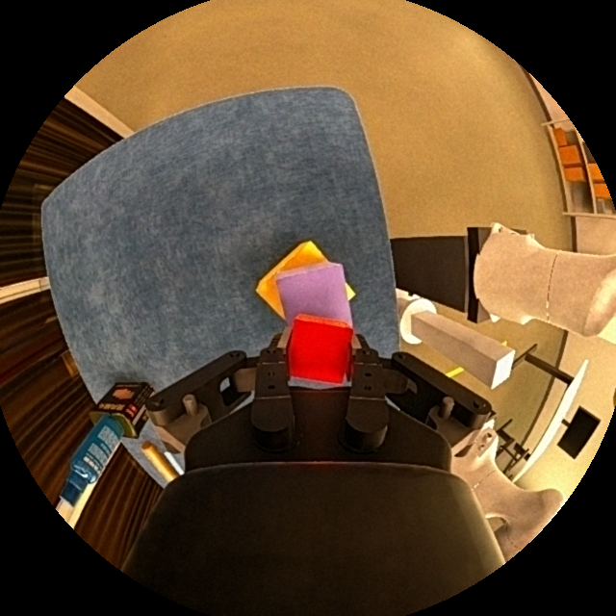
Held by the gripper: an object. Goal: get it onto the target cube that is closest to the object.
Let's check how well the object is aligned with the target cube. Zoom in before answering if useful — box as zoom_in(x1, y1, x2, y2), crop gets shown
zoom_in(250, 260, 450, 460)
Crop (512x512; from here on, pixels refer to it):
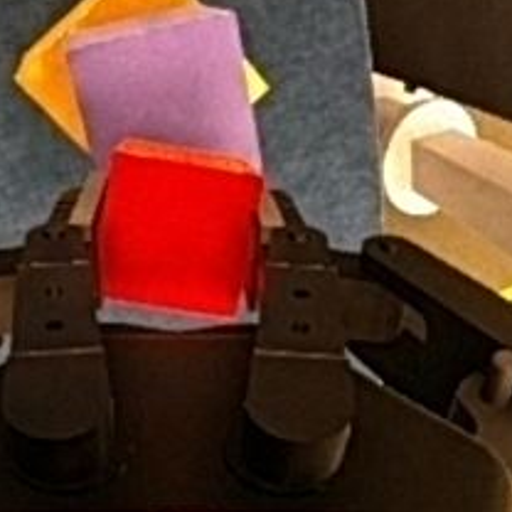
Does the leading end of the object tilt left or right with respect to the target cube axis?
Right
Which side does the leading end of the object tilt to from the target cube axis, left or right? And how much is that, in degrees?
Right, 11.2°
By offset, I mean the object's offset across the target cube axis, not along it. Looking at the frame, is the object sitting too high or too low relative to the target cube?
Too low
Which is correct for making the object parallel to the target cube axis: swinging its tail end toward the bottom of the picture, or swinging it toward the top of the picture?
Down
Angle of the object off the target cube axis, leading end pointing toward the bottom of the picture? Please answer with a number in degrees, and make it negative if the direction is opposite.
11.4
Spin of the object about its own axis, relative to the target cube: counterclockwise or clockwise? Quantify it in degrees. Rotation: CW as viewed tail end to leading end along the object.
Clockwise, 22.4°
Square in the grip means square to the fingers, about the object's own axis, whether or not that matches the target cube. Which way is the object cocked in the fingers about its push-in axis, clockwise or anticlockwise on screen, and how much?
clockwise, 9.3°
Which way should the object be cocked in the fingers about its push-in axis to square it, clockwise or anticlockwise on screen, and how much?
anticlockwise, 9.3°
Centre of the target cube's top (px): (169, 114)
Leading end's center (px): (175, 208)
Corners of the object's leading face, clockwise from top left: (125, 138), (246, 158), (223, 274), (106, 255)
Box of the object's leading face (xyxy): [106, 138, 246, 274]
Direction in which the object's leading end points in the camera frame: [0.05, -0.05, 1.00]
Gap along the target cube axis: 10 mm
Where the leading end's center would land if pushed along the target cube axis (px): (169, 195)
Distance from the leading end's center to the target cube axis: 25 mm
